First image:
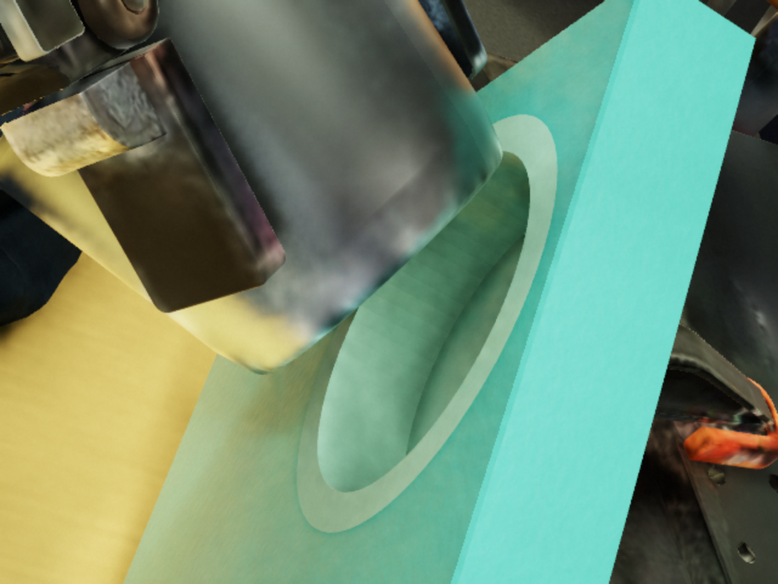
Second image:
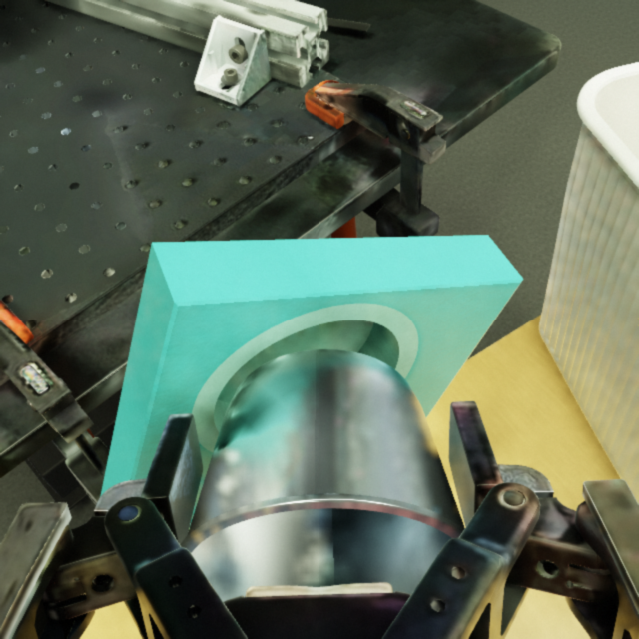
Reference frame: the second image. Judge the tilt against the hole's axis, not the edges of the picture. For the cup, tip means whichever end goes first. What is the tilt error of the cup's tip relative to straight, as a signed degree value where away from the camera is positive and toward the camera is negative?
+11°
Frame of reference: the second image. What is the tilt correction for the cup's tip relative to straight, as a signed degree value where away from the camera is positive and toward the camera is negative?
-11°
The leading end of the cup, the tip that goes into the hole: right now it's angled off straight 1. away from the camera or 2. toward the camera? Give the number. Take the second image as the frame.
1
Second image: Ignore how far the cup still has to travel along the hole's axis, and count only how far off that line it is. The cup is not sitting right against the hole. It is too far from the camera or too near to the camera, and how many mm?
Too near to the camera, by 7.1 mm.
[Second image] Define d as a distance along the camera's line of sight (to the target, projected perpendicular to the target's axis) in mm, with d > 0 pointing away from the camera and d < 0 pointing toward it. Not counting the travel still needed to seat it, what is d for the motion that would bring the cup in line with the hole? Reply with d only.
7.1
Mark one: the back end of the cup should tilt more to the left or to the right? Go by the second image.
right
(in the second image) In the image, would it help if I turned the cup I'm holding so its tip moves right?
No
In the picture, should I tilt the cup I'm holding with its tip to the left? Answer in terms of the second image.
Yes
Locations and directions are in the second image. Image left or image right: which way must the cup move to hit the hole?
Image left
